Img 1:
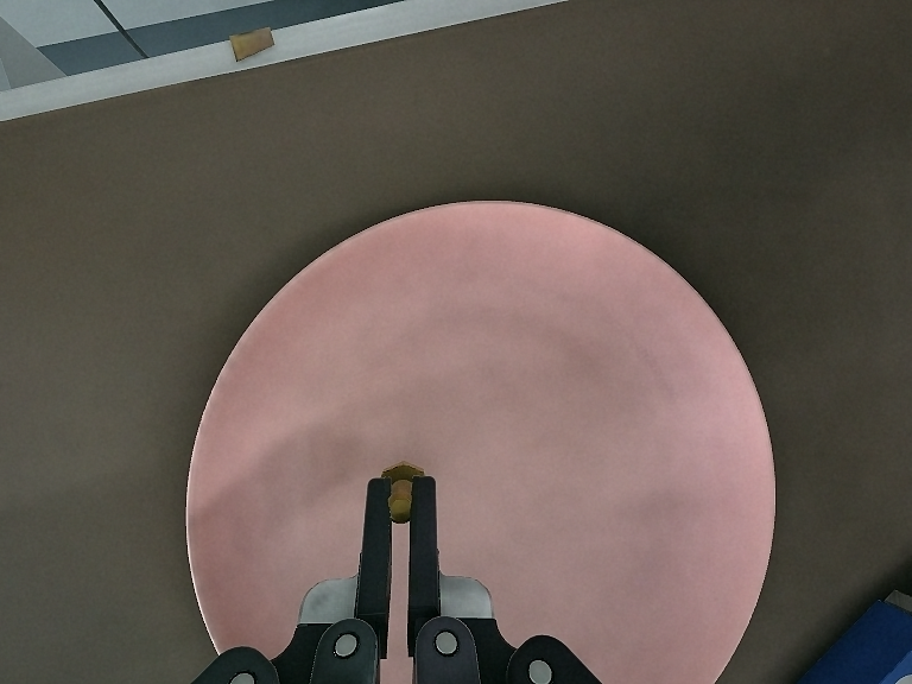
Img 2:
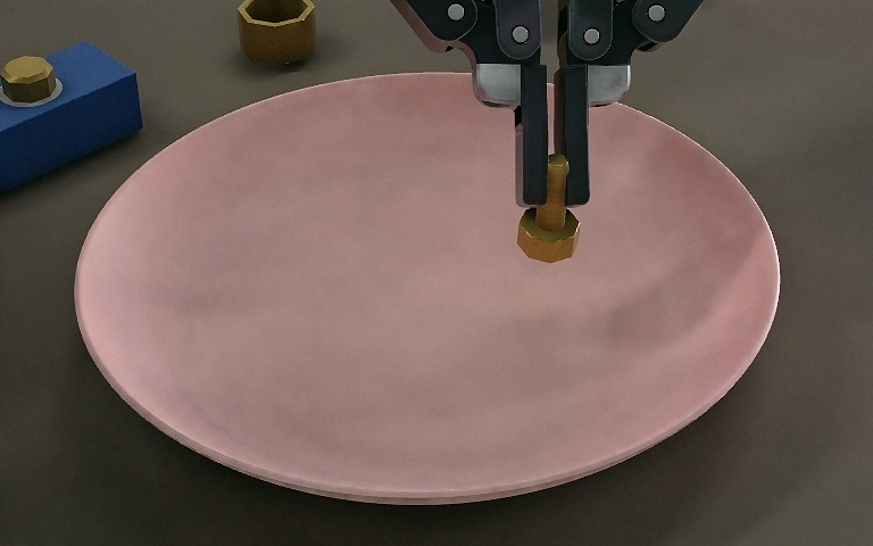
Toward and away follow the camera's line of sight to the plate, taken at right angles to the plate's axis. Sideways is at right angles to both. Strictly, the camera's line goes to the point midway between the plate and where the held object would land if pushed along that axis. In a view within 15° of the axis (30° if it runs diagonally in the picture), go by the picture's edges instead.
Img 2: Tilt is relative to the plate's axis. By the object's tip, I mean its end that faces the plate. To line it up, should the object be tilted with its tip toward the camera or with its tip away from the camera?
Tilt it 4° with its tip toward the camera.
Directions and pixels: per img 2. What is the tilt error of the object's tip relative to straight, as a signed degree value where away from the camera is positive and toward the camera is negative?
+4°
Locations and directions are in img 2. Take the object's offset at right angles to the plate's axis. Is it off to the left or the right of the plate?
right
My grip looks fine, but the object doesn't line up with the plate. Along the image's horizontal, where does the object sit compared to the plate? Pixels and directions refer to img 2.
To the right of it.
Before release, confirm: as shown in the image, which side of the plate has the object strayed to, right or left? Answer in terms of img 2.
Right
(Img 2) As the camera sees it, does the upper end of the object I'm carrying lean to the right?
Yes
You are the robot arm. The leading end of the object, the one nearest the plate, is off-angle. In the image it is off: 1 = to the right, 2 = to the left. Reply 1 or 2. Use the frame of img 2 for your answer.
2
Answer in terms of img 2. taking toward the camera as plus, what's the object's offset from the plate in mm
+1 mm
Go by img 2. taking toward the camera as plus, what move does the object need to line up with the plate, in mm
-1 mm
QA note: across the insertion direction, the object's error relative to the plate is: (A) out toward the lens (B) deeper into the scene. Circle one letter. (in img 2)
A
